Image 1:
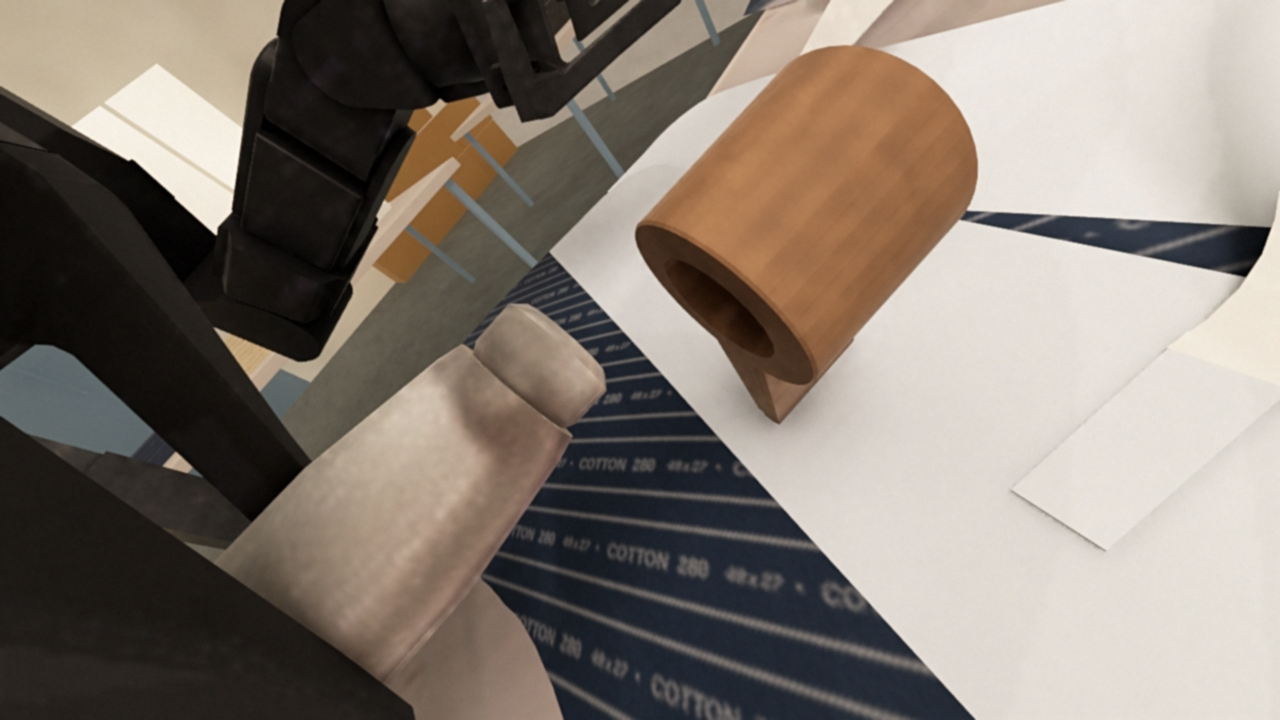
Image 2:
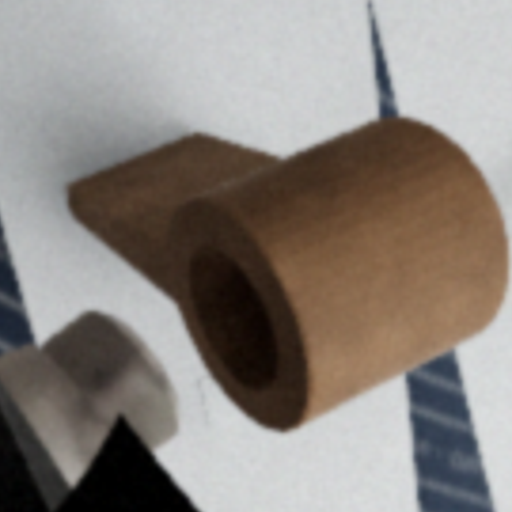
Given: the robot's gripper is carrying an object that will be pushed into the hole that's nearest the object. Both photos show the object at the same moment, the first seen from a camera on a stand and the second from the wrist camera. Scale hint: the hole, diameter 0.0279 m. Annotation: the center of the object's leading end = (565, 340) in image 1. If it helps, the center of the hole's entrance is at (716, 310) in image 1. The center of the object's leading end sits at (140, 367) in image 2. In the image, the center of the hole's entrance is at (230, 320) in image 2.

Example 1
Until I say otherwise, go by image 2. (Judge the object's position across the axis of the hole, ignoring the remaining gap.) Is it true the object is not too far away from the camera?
Yes

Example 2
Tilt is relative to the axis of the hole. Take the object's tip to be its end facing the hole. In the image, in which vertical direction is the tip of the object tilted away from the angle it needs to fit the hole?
Up
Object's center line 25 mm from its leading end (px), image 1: (464, 450)
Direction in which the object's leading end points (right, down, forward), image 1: [0.64, -0.75, 0.20]
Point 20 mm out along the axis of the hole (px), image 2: (132, 366)
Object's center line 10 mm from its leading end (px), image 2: (86, 405)
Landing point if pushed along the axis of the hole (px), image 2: (275, 303)
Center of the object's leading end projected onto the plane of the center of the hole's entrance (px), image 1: (656, 242)

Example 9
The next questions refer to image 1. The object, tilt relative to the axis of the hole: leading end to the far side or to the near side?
Far side
